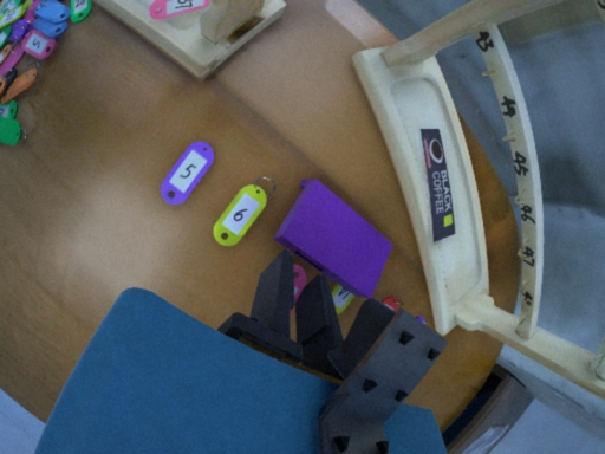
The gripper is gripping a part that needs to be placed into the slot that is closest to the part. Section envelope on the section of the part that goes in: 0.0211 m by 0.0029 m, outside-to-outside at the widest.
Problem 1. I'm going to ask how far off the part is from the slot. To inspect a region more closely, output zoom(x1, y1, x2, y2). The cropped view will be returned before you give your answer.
zoom(220, 190, 340, 310)
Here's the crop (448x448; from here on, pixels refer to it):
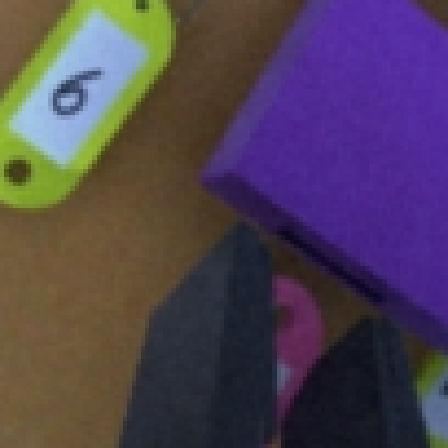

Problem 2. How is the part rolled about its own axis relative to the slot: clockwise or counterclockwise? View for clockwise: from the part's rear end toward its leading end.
Clockwise

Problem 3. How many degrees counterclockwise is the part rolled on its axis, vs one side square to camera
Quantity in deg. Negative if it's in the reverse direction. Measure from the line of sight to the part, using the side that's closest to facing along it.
-33.7

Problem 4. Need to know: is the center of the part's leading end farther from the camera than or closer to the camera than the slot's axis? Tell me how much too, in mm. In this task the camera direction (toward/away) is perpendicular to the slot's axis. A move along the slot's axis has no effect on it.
Can't tell exactly from this view: somewhere between 12 mm closer and 0 mm. A closer look or another angle would help.

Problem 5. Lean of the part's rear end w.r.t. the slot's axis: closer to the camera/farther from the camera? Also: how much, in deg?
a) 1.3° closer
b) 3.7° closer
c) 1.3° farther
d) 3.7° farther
d

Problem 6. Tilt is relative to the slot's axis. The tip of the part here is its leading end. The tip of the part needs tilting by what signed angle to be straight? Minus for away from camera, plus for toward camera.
-3.7°

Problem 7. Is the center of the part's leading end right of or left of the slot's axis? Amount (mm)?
4 mm left

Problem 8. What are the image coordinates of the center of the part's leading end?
(295, 283)

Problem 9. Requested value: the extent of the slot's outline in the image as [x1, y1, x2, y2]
[275, 229, 388, 301]

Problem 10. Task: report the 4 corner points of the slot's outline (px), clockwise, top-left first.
(275, 231), (286, 229), (388, 301), (375, 301)

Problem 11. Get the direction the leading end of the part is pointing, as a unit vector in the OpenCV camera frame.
[0.48, -0.82, 0.31]

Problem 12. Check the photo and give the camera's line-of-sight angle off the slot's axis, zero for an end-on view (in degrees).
74.0

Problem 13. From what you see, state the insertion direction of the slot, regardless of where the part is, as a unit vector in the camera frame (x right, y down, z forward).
[0.46, -0.80, 0.37]

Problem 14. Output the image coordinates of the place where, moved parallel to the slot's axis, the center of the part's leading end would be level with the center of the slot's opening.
(314, 250)

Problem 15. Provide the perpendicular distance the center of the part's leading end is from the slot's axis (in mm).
5
